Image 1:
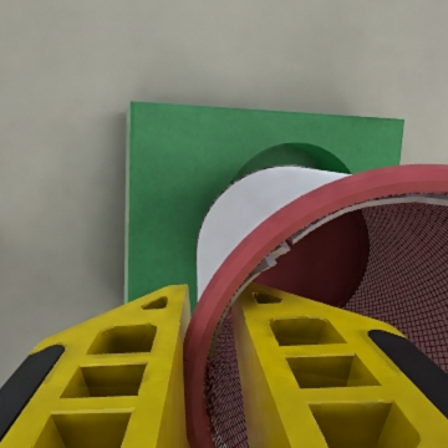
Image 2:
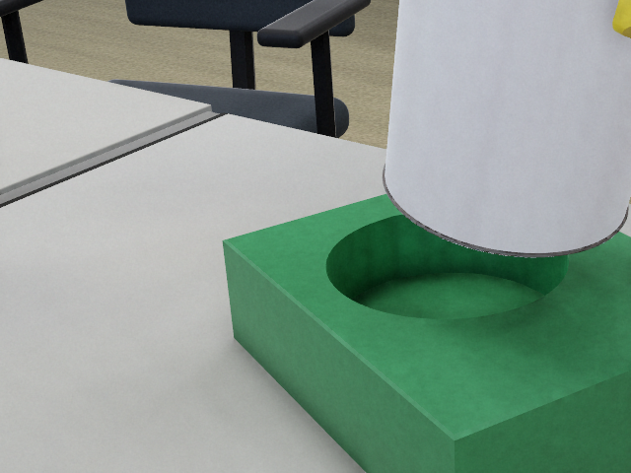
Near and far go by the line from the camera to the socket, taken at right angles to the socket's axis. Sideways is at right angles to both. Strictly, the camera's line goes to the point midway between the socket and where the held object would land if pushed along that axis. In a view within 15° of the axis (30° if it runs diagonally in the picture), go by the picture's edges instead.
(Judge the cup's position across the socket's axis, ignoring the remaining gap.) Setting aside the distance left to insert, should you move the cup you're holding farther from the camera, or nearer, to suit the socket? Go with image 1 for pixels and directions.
Farther
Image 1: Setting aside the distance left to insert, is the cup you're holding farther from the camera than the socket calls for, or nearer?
Nearer
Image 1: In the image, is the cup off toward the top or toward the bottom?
Bottom
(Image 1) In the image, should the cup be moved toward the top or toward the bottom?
Top
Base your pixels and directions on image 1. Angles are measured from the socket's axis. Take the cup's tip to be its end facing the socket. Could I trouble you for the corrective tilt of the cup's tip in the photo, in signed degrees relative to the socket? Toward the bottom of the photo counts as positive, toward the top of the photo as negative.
+7°
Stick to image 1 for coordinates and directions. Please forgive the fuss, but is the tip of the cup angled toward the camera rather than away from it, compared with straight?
No
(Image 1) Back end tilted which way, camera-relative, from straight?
Toward the camera.
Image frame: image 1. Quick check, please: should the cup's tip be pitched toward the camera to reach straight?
Yes
